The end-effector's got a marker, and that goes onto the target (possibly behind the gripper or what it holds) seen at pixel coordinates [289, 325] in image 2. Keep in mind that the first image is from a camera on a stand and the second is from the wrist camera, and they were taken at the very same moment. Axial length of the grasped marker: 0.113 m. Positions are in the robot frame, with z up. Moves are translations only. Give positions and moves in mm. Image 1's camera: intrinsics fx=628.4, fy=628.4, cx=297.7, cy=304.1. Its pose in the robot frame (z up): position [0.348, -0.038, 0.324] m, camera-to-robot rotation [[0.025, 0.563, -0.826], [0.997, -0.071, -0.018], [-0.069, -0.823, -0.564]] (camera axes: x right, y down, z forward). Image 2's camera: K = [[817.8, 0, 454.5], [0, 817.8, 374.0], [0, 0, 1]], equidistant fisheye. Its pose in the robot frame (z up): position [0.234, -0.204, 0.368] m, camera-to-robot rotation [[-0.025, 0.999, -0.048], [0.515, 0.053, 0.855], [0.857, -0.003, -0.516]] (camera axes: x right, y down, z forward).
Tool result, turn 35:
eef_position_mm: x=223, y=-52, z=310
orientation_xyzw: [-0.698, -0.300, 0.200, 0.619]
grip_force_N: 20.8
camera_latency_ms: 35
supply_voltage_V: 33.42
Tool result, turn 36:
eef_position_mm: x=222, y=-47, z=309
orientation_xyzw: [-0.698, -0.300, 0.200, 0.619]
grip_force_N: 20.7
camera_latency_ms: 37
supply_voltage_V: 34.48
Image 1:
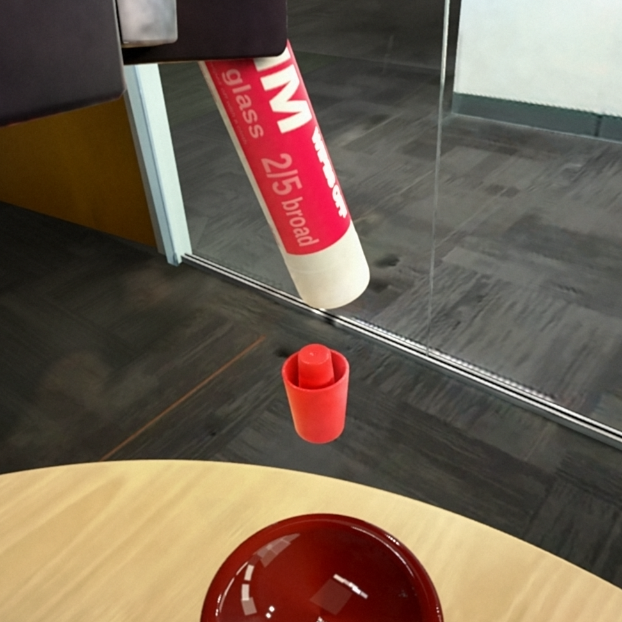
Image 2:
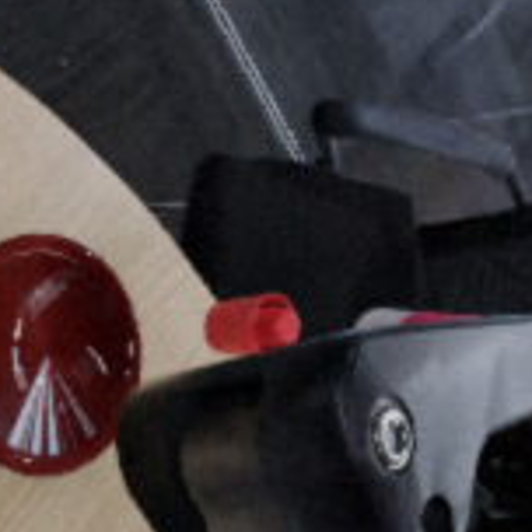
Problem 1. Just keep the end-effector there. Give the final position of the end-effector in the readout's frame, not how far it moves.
x=222, y=-47, z=309

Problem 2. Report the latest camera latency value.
37 ms

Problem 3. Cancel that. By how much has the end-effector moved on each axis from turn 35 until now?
x=-1, y=5, z=-1
